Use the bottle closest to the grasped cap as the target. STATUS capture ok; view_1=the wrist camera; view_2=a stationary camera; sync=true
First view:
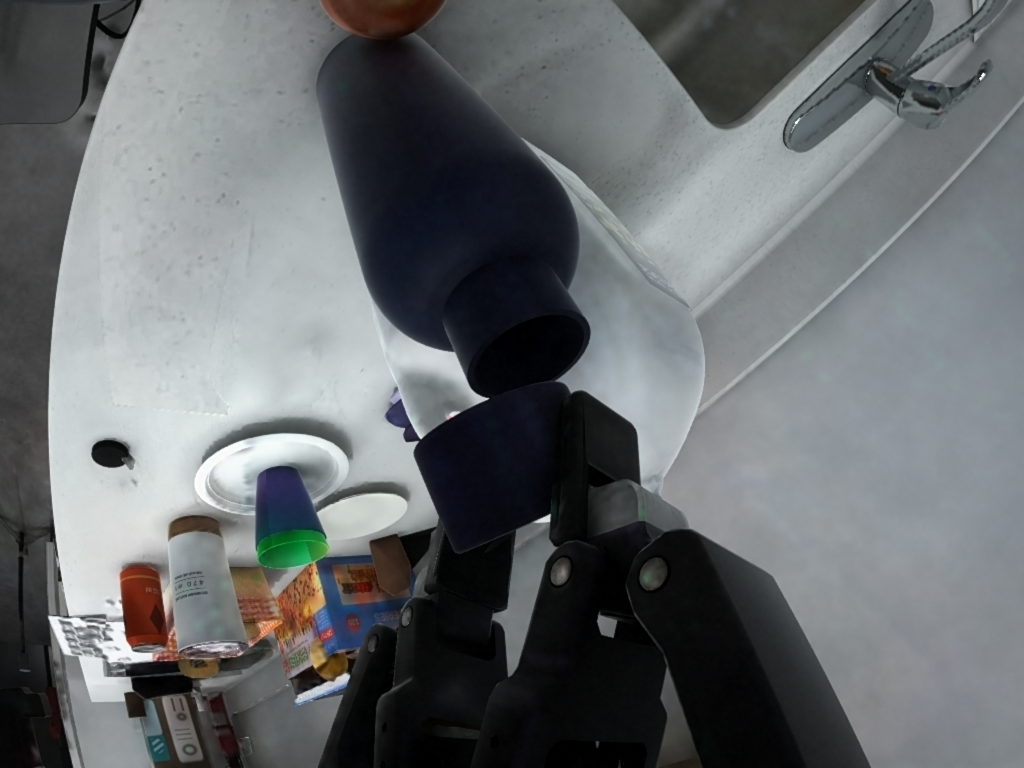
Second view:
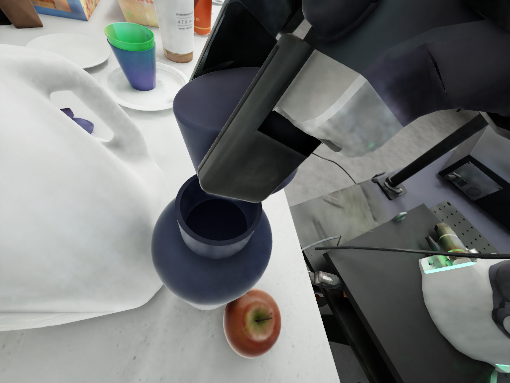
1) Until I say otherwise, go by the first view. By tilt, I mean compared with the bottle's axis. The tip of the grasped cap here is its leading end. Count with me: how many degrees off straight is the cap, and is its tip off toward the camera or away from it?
15 degrees, toward the camera.
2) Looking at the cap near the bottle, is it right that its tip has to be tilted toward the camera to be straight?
No
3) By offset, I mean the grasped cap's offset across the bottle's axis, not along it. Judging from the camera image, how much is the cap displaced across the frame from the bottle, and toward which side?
16.7 mm toward the left
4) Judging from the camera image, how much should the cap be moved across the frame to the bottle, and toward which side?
16.7 mm toward the right
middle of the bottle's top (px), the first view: [530, 357]
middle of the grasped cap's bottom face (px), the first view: [490, 420]
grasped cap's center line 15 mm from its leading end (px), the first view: [514, 474]
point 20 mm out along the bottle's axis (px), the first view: [562, 417]
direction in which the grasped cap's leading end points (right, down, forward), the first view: [-0.41, -0.87, 0.27]
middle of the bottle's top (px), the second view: [220, 203]
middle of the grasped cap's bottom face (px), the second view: [247, 159]
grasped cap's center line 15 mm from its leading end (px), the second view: [244, 128]
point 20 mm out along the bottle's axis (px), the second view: [224, 175]
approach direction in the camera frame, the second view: [-0.21, 0.52, 0.83]
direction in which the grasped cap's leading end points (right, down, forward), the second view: [0.03, 0.62, 0.78]
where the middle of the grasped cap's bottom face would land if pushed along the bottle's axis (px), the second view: [242, 178]
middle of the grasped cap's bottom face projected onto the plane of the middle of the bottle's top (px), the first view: [472, 380]
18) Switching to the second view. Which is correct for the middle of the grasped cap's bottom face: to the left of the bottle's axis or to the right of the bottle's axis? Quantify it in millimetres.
7.0 mm right
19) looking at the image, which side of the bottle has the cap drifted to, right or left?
right
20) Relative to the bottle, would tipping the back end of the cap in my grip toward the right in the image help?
Yes
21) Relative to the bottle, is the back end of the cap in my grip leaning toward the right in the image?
No
